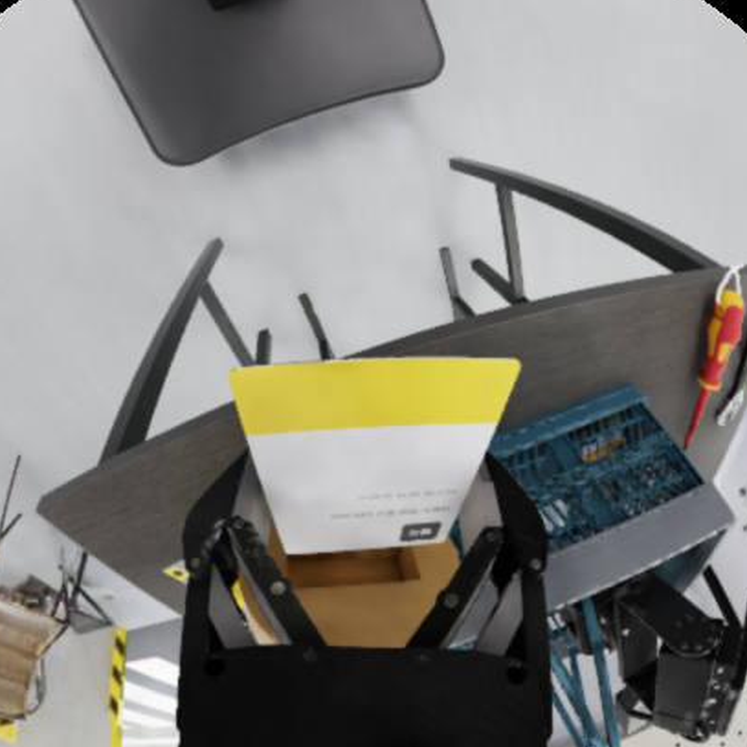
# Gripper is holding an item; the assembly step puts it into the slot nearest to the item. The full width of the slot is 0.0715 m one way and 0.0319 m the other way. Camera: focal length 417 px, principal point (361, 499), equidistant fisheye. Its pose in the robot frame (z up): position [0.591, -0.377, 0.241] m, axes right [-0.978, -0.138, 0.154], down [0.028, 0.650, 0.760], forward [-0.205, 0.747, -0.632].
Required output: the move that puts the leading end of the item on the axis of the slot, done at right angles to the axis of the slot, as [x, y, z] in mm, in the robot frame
[-0.8, 0.0, -4.2]
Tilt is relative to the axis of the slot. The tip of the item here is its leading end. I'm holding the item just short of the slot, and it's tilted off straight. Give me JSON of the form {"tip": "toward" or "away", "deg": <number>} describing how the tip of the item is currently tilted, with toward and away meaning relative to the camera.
{"tip": "away", "deg": 12}
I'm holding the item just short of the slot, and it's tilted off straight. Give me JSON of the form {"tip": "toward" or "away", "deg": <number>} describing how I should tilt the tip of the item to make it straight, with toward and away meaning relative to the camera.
{"tip": "toward", "deg": 12}
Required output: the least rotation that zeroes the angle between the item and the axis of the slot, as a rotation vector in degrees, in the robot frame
[9, 0, -8]
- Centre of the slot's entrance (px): (352, 559)
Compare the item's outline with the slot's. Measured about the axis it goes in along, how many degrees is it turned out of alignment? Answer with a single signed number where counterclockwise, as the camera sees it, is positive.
-3 degrees
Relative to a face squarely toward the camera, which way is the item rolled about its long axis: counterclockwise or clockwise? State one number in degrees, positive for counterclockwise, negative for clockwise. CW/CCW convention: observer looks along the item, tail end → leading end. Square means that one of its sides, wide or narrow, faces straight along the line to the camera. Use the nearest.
7
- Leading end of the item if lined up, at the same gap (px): (363, 511)
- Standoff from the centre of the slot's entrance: 41.5 mm
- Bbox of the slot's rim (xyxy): [284, 532, 421, 589]
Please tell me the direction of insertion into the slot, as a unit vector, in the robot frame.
[0.00, 1.00, 0.00]
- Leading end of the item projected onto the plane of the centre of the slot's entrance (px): (351, 566)
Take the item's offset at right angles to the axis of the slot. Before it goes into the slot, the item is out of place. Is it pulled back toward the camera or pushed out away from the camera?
Pulled back
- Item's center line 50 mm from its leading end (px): (365, 453)
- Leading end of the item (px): (362, 518)
